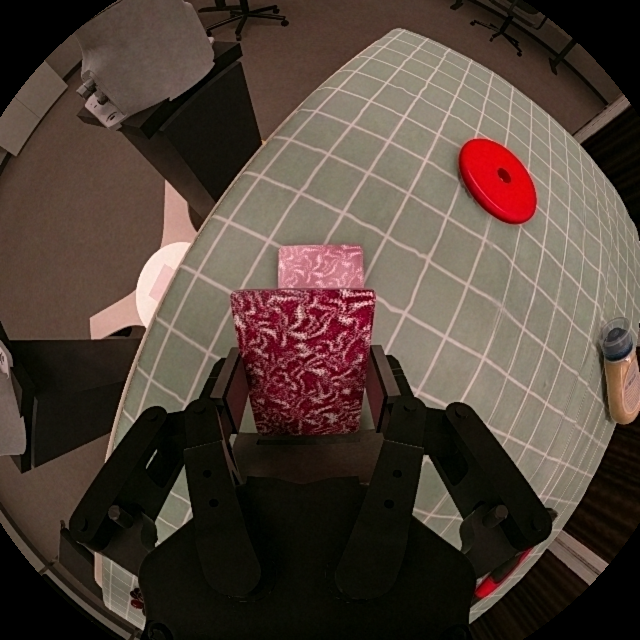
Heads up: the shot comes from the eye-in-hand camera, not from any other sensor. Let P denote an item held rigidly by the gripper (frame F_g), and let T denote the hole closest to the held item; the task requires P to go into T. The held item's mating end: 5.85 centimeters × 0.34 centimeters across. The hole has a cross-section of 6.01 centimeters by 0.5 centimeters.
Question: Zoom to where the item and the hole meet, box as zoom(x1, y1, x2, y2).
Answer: zoom(150, 240, 430, 520)
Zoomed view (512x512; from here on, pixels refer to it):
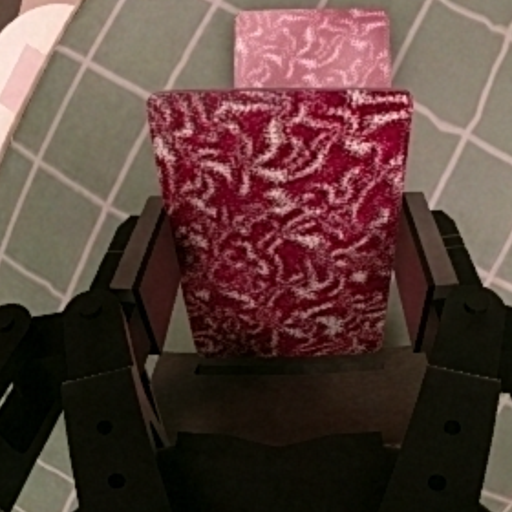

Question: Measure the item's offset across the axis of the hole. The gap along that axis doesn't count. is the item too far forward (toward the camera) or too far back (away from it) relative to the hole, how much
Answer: too far back, 3.2 mm

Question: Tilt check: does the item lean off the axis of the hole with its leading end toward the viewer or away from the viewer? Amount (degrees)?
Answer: 15° away

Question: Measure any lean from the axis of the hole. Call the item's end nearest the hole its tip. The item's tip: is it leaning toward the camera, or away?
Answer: away

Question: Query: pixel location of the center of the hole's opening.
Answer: (289, 369)

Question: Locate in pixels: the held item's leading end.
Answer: (290, 354)

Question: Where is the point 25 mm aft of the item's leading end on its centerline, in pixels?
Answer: (287, 301)

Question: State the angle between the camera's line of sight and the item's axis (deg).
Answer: 37

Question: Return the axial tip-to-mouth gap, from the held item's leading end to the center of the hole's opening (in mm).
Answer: 3.6

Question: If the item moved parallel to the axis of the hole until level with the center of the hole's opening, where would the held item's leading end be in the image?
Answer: (290, 363)

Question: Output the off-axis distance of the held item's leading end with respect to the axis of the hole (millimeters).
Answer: 3.2
